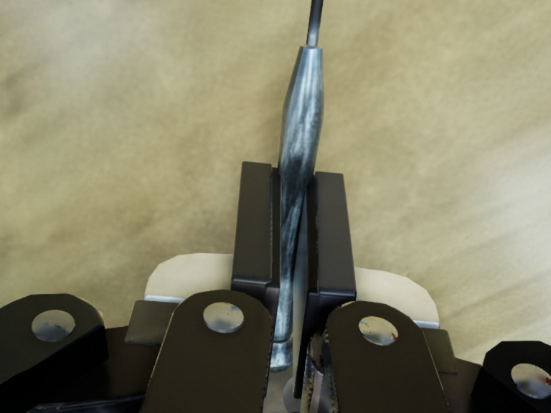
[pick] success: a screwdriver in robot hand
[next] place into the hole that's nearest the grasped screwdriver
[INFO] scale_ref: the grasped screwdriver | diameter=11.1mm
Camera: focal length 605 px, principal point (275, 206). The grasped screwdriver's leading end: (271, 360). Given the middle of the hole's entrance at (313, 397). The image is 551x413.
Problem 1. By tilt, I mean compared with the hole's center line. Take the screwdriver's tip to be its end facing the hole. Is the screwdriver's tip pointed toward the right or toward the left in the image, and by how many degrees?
Toward the right, 3°
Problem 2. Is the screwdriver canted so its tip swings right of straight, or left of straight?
Right
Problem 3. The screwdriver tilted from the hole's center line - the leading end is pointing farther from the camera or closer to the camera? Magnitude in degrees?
closer, 18°
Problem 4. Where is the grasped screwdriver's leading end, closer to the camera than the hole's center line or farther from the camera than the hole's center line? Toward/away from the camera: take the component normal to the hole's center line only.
farther
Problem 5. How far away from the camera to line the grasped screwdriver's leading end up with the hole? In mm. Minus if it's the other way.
-4.3
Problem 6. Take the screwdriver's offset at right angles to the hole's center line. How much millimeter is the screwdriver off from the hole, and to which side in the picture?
10.2 mm to the left
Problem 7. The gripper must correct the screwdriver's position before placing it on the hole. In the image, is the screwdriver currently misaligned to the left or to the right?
To the left
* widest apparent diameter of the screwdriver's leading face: 47 px
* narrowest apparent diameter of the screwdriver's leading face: 31 px
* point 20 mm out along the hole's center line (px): (328, 343)
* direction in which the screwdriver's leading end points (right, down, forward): [-0.10, 0.90, 0.43]
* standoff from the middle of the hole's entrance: 3.1 mm
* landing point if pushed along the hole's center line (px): (269, 368)
